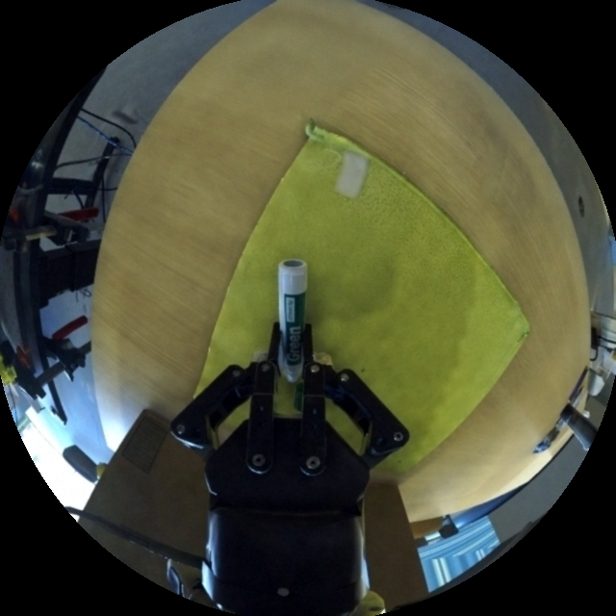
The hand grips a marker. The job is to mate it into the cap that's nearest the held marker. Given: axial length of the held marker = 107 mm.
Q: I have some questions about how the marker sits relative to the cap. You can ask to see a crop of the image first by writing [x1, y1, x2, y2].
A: [250, 330, 350, 430]
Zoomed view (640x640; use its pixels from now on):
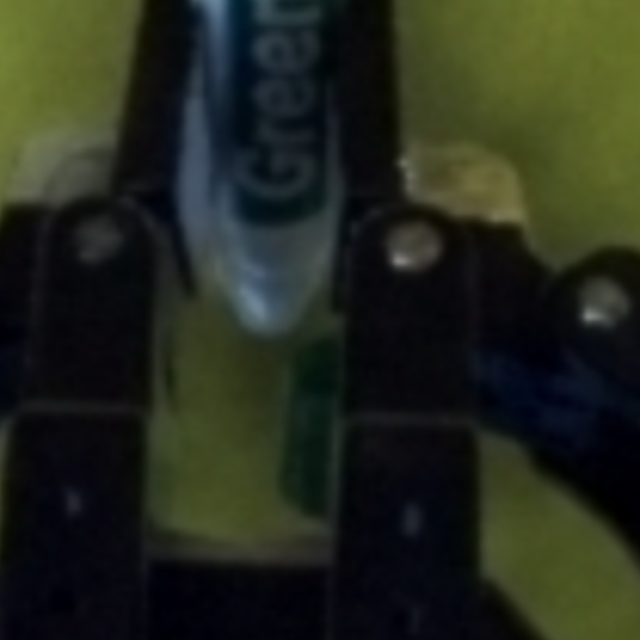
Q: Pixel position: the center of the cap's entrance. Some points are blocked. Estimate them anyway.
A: x=341, y=368
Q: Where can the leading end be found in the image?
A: x=270, y=313
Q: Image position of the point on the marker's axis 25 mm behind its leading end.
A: x=269, y=190
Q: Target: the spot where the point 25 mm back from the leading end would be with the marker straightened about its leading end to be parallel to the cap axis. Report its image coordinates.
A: x=269, y=163
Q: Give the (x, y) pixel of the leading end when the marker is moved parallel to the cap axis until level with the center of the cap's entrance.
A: x=270, y=360
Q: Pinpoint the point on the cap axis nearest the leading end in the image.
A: x=343, y=321
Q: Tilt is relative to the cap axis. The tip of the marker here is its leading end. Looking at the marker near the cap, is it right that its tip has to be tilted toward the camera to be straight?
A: Yes
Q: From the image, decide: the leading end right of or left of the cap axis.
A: Left
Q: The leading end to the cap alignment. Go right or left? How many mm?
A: 10 mm right
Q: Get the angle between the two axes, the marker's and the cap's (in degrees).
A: 13
